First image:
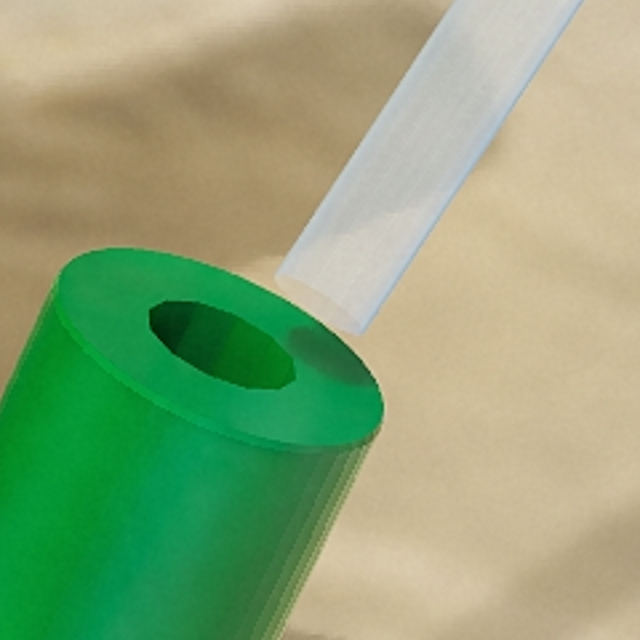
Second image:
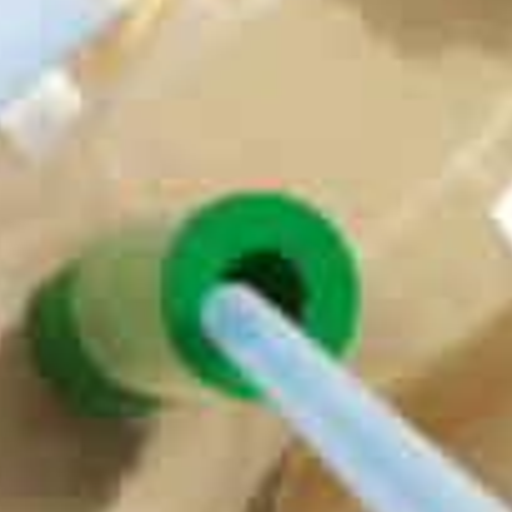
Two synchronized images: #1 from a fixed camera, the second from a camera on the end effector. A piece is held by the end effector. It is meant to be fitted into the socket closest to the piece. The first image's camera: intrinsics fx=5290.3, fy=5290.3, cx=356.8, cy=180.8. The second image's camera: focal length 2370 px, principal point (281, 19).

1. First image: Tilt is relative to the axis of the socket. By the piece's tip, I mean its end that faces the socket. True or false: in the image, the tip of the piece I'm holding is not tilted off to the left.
False
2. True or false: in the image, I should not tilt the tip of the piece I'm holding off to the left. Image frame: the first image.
True
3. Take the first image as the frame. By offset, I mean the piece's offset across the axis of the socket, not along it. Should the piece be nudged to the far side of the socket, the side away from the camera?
No
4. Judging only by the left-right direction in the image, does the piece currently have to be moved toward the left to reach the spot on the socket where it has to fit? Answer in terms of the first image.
Yes
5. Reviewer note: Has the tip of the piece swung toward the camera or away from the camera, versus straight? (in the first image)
The tip has swung 11° toward the camera.
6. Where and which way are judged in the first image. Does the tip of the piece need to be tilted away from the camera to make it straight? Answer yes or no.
yes
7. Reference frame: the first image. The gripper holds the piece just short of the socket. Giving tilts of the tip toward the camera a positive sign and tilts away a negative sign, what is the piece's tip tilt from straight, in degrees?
+11°
